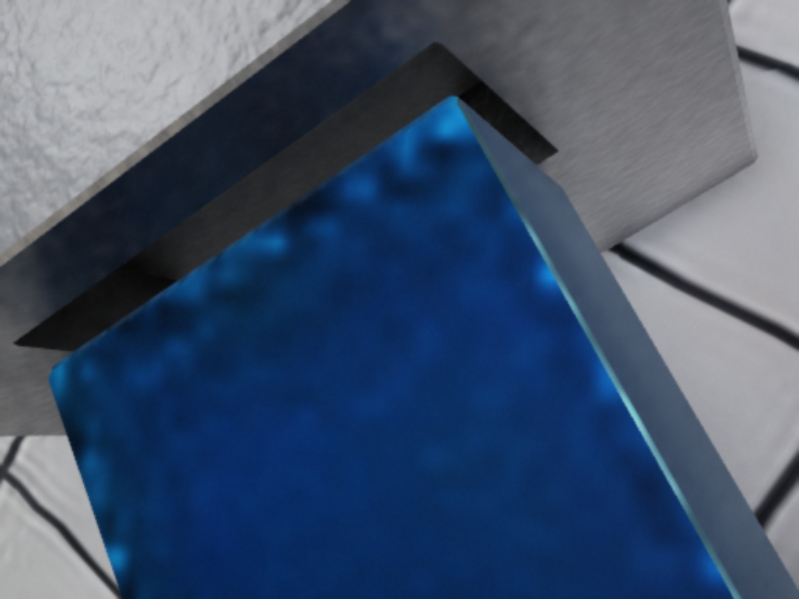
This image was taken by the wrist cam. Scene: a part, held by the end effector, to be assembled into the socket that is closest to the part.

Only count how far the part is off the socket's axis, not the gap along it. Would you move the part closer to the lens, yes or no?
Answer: Yes
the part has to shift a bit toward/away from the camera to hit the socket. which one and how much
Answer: toward, 4.4 mm
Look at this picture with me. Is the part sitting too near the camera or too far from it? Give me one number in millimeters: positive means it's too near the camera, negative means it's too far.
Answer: -4.4 mm
